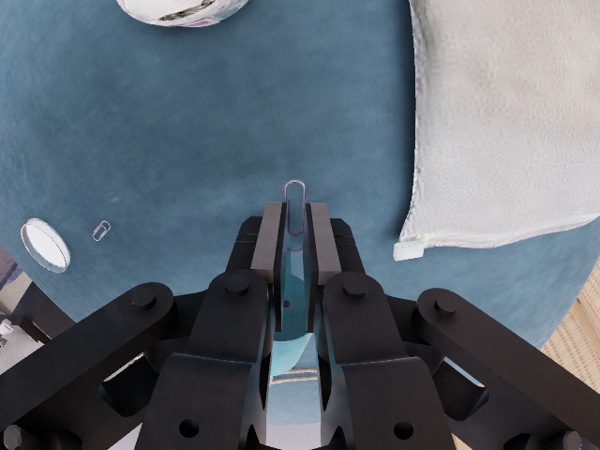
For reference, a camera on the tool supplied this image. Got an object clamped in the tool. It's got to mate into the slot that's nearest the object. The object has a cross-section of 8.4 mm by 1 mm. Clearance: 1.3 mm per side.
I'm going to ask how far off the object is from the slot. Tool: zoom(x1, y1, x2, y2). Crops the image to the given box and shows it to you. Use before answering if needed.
zoom(180, 110, 390, 320)
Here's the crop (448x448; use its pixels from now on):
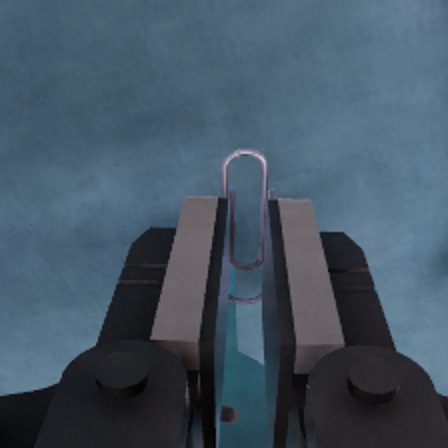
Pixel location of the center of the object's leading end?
[245, 304]
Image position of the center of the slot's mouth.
[207, 411]
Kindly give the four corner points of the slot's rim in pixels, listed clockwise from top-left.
[179, 400], [235, 407], [234, 422], [178, 415]
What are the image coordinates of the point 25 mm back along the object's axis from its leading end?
[248, 170]
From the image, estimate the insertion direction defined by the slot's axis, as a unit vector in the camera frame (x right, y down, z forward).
[-0.21, 0.78, 0.59]
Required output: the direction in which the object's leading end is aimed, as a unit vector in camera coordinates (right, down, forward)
[-0.03, 0.86, 0.50]
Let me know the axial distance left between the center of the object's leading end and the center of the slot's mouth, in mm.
25 mm
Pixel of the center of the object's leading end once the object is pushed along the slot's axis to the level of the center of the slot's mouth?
[220, 392]
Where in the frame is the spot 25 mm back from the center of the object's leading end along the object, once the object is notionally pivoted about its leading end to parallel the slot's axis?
[279, 182]
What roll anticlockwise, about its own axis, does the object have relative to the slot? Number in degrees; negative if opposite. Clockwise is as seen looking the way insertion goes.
4
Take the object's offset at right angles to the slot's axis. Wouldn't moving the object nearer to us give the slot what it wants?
Yes
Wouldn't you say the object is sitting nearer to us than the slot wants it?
No
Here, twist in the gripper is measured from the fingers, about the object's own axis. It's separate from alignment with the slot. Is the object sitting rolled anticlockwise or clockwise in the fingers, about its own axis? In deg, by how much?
anticlockwise, 5 deg
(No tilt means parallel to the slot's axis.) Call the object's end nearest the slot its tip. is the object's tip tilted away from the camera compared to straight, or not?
no
